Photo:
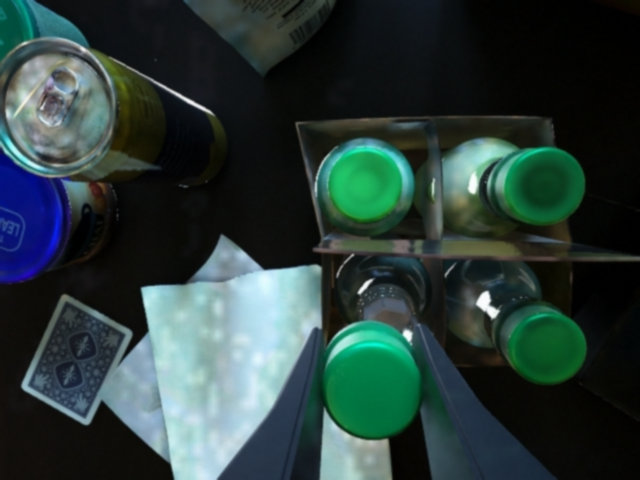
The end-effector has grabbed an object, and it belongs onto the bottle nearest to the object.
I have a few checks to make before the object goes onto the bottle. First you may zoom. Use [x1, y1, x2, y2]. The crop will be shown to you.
[260, 250, 460, 450]
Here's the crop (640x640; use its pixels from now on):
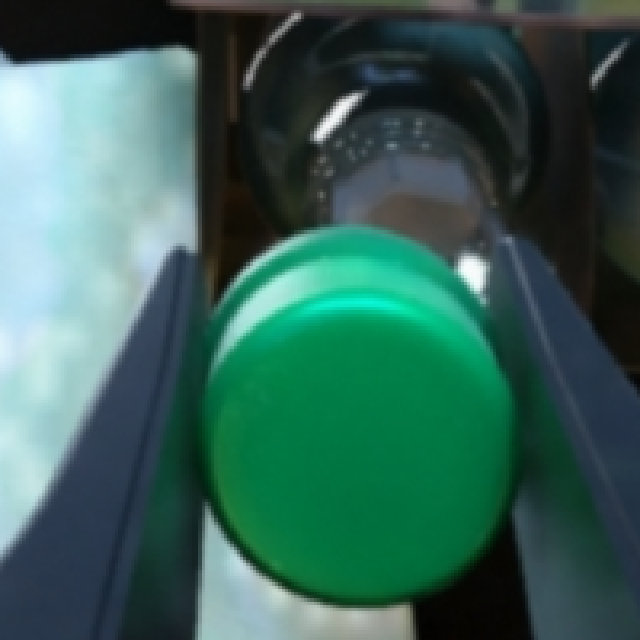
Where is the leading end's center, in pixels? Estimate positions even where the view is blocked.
[349, 367]
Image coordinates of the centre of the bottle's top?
[416, 274]
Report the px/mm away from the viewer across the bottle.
9.0
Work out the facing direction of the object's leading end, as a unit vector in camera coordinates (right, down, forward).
[0.08, -0.07, 0.99]
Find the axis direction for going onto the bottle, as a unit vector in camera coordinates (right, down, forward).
[0.10, -0.10, 0.99]
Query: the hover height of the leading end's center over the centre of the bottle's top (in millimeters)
29
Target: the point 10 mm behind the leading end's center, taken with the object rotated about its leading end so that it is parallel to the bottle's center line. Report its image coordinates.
[351, 413]
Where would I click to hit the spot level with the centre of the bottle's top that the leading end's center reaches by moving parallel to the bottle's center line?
[347, 266]
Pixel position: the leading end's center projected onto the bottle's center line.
[434, 376]
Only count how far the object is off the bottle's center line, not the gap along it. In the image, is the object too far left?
Yes
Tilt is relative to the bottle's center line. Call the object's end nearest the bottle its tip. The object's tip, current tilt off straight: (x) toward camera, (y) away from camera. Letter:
y
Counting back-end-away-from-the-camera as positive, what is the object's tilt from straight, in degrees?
-2.1 degrees
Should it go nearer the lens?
No
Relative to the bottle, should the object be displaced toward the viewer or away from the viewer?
Away from the viewer
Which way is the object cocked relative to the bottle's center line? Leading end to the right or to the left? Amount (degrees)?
1.7° left
